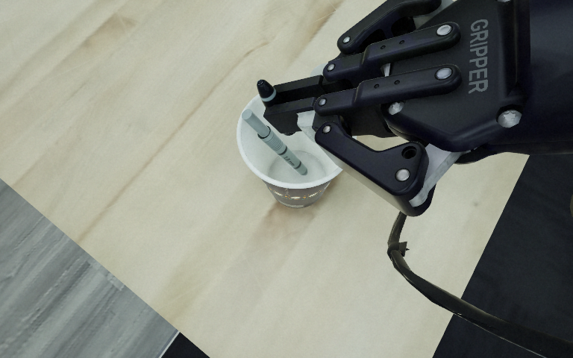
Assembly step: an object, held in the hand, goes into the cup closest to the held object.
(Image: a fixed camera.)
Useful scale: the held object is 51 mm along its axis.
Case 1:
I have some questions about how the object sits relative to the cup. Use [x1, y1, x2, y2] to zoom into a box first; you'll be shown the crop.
[200, 0, 450, 250]
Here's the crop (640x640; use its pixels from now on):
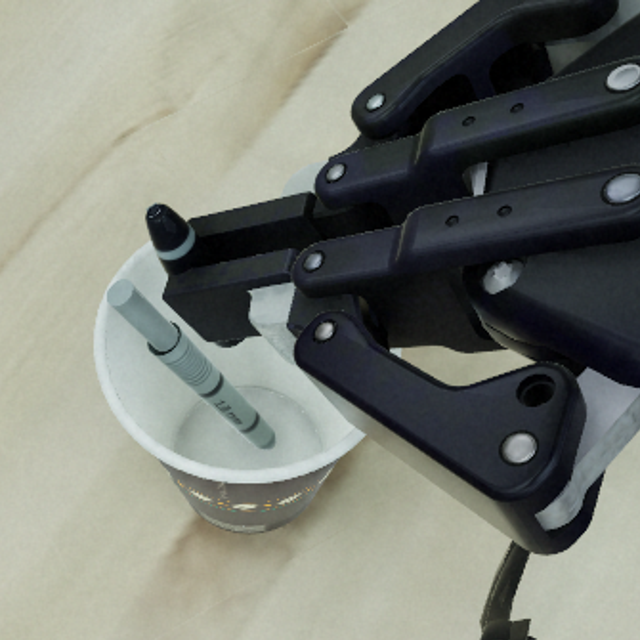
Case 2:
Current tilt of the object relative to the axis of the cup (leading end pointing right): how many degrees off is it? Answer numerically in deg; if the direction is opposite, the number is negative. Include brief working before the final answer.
Leading end at (230, 329)
50 mm back along its center line: (157, 213)
If it were straight, that would be at (222, 219)
The difference has a component of 65.4 px left
At about 4.42 px/mm, that's 65.4 / 4.42 = 14.8 mm
Its top leans asin(14.8 / 50) = 17° that way, so its leading end points right
Answer: 17
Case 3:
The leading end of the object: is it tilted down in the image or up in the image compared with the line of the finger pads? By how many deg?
2° up
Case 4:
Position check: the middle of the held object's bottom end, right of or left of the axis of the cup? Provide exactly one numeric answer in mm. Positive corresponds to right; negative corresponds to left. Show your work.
Leading end at (230, 329), cup at (245, 335)
Gap along the axis ≈ 3.8 mm
Pushed straight in, it lands at (230, 335)
Its miss has a component of 15.3 px left
Scale that way ≈ 3.48 px/mm
Offset = 15.3 / 3.48 = 4.4 mm
Answer: -4.4
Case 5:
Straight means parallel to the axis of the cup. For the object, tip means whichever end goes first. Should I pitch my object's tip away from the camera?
Yes.
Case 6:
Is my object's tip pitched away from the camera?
No.
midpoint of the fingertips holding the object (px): (198, 284)
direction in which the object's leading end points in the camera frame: [0.34, 0.38, 0.86]
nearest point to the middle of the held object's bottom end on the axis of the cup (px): (245, 329)
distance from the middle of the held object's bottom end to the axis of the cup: 4.4 mm
